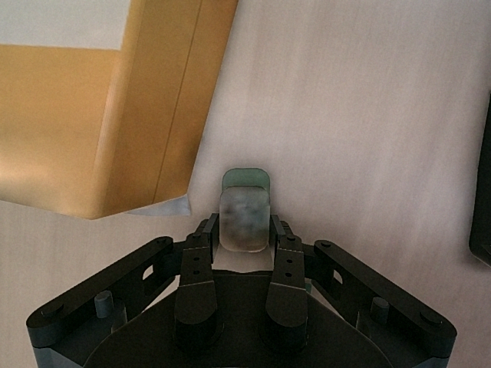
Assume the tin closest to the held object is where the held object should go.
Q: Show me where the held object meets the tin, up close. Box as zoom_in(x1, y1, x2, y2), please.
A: zoom_in(120, 100, 300, 280)
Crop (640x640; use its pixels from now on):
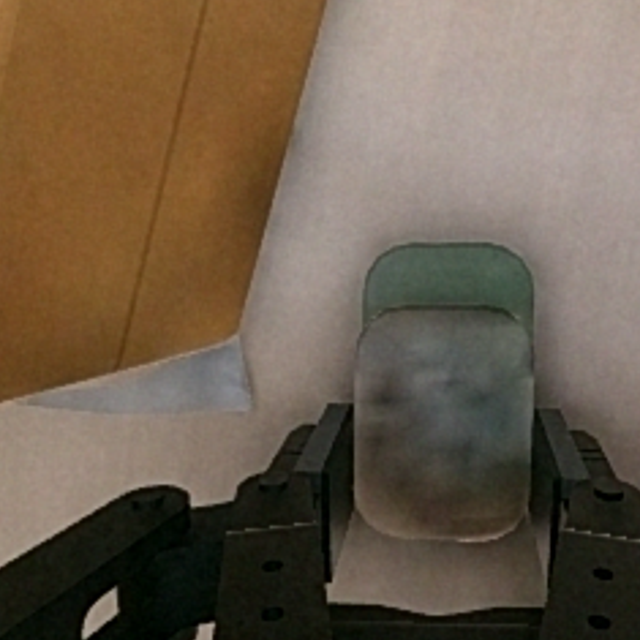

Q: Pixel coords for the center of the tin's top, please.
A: x=446, y=359

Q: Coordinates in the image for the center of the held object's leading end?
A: x=442, y=421

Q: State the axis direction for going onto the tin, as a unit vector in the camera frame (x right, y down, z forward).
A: [0.03, -0.13, 0.99]

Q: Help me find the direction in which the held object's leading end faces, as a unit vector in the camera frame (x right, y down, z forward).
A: [0.01, -0.13, 0.99]

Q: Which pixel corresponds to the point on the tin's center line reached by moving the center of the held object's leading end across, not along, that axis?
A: x=445, y=365

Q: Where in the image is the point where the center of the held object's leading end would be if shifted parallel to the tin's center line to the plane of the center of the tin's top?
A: x=443, y=413

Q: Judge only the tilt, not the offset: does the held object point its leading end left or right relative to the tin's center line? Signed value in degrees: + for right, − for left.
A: -1

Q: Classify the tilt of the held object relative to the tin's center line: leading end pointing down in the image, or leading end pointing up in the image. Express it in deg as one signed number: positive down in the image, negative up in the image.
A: 0

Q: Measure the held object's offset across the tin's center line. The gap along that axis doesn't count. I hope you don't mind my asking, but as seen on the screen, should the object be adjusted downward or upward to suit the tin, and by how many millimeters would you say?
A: Upward, 12.7 mm

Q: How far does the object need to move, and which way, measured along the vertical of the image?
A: 12.7 mm toward the top
